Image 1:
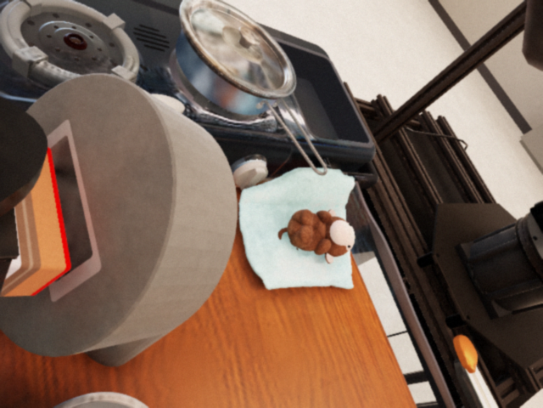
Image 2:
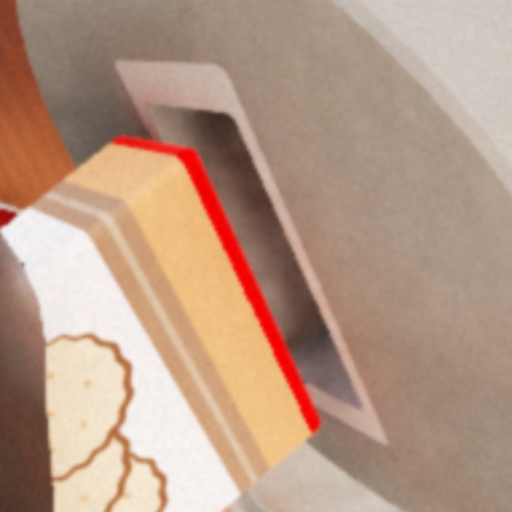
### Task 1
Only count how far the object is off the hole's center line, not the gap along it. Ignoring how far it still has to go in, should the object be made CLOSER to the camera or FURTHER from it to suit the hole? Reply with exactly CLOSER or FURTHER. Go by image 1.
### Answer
CLOSER

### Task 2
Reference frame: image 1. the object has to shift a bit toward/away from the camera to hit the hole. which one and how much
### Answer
toward, 3 mm

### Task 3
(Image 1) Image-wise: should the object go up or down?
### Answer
Up
